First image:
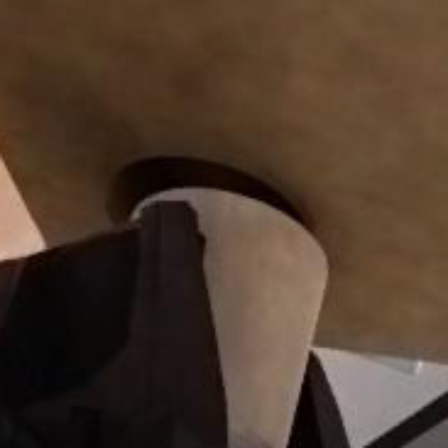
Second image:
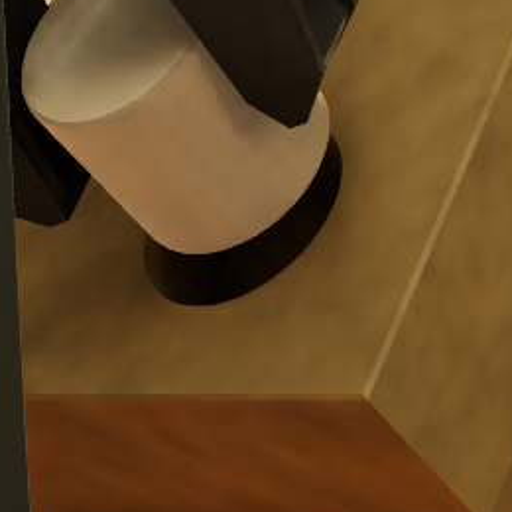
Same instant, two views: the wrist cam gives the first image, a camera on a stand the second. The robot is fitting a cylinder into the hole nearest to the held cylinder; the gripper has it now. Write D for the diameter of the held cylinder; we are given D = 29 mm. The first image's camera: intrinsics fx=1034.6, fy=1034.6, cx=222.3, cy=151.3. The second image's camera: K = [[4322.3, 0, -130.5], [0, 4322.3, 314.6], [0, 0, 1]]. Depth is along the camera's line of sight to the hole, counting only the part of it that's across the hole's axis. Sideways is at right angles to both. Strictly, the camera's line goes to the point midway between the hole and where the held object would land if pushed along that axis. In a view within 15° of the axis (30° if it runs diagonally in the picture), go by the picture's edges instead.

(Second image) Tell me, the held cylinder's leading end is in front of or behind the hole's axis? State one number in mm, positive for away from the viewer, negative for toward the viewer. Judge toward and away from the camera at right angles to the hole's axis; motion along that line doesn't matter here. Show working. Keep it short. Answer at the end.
The second image: leading end at [237, 165], hole at [241, 210]
The first image: leading end at [229, 245], hole at [204, 223]
Let g be the gap along the axis, d the offset away from the second image's camera, and s the offset to the right in the second image
s ≈ 3.6 mm
In the second image it looks 4.6 mm out along the axis: 0.8 g + 0.61 d = 4.6
In the first image it looks 1.9 mm out along the axis: 0.84 g - 0.51 d + 0.15 s = 1.9
Solving: g = 3.5 mm, d = 3.0 mm
Answer: 3.0
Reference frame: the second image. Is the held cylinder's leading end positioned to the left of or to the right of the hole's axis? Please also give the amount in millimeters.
Right, 3.6 mm
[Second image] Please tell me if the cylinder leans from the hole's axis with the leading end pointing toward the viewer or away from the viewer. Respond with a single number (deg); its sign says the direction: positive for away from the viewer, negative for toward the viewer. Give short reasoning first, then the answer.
If it were straight, the cylinder would be seen about 53° from end-on
It's seen about 51° from end-on
Its back end leans 53 - 51 = 2° toward the viewer, so its leading end points away from the viewer
Answer: 2
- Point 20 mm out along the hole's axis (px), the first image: [168, 343]
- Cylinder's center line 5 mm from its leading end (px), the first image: [220, 274]
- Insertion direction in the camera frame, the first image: [0.24, -0.77, 0.59]
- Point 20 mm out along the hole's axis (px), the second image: [157, 118]
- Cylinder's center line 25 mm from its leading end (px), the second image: [133, 54]
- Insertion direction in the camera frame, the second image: [0.59, 0.57, 0.57]
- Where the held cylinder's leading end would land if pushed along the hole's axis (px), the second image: [252, 181]
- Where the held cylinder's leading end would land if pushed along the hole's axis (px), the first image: [235, 225]
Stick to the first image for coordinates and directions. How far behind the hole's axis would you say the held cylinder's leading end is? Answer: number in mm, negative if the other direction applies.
-1.8
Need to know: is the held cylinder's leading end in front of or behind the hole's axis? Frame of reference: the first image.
In front
